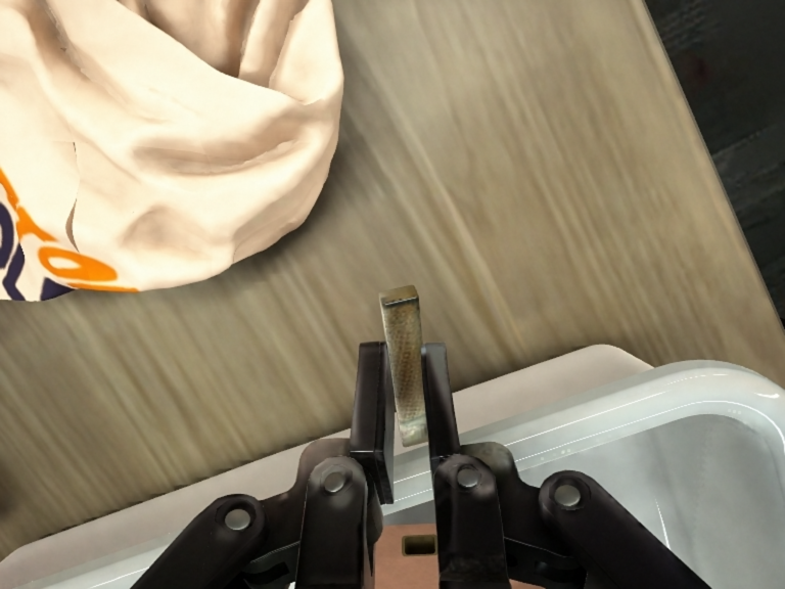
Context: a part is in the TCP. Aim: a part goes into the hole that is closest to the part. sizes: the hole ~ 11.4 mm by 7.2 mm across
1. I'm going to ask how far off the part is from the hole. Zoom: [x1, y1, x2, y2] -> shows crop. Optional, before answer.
[350, 300, 620, 570]
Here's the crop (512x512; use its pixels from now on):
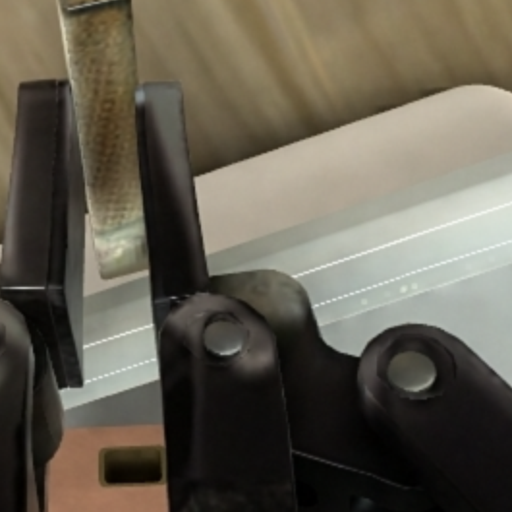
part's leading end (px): (124, 263)
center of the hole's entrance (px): (132, 466)
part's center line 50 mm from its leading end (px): (99, 46)
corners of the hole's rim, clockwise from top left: (103, 450), (160, 448), (162, 481), (104, 484)
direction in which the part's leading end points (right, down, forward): [0.10, 0.75, 0.66]
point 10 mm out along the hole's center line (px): (130, 435)
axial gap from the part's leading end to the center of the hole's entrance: 60.1 mm
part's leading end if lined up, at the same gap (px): (113, 253)
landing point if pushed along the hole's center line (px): (142, 476)
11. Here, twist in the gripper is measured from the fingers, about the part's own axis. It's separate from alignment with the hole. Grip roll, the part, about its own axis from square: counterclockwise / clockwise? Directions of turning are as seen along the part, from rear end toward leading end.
counterclockwise
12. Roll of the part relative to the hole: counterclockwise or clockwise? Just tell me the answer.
counterclockwise
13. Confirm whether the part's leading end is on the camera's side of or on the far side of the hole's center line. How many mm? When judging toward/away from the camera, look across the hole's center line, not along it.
camera's side, 2.4 mm
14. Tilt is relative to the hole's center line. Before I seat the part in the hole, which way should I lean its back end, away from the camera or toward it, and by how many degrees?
Away from the camera, by 8 degrees.
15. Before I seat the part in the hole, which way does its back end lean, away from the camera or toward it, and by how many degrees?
Toward the camera, by 8 degrees.
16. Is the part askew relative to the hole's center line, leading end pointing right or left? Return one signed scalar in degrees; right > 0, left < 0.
+1
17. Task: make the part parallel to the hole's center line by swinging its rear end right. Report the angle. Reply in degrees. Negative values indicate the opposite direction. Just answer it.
+1
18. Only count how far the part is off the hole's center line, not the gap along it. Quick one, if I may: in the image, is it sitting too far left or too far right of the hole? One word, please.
right
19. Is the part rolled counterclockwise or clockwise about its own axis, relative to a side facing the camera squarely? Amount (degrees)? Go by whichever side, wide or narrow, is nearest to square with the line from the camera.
counterclockwise, 9°
